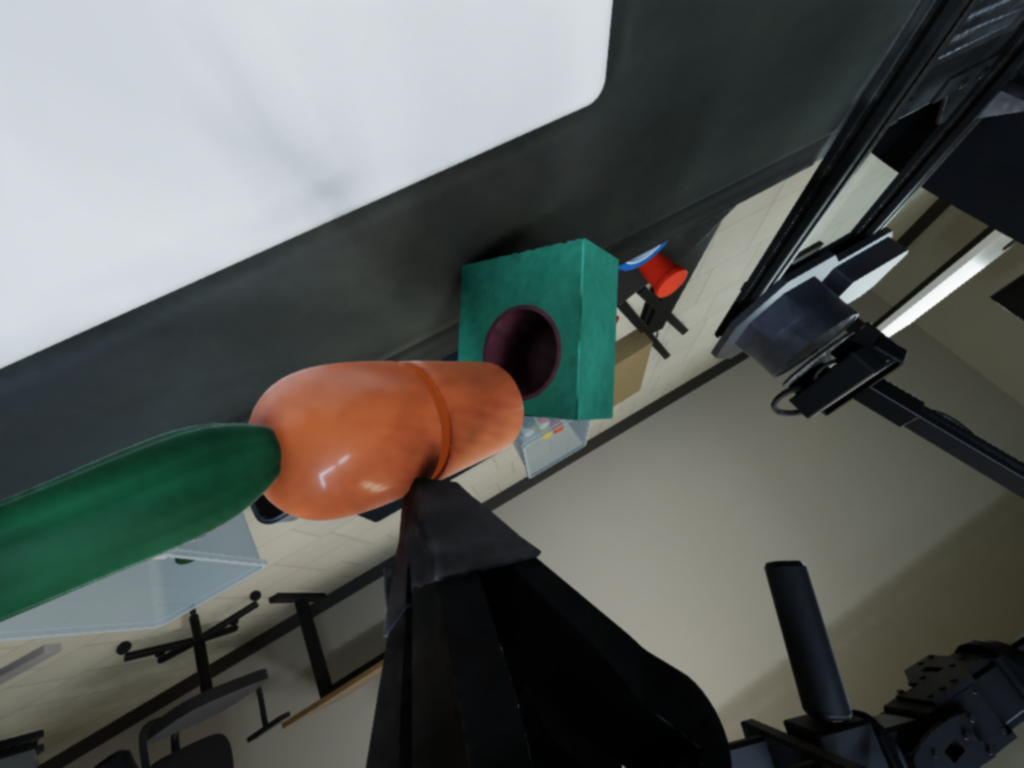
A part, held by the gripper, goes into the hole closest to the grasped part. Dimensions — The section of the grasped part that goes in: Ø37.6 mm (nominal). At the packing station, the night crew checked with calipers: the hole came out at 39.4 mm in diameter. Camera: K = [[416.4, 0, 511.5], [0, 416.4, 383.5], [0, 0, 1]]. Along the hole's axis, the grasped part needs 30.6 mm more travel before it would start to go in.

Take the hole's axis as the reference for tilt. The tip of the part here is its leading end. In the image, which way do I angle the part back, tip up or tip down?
Tip down

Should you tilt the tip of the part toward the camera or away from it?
toward

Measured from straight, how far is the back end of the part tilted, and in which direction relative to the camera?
4°, toward the camera

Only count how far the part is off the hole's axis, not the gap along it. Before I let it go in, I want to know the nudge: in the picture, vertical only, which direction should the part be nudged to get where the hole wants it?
Up

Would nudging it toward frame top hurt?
No

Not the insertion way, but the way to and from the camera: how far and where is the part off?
10.2 mm too close to the camera

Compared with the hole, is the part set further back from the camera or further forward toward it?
Further forward
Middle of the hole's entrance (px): x=519, y=352
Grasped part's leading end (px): x=485, y=407
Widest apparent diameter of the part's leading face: 91 px
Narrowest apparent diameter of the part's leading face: 71 px
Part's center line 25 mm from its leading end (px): x=436, y=418
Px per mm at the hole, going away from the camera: 1.8
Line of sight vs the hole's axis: 38°
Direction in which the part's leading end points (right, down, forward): [0.58, -0.09, 0.81]
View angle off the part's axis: 40°
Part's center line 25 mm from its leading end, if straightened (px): x=433, y=407
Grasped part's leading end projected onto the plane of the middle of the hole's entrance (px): x=533, y=406
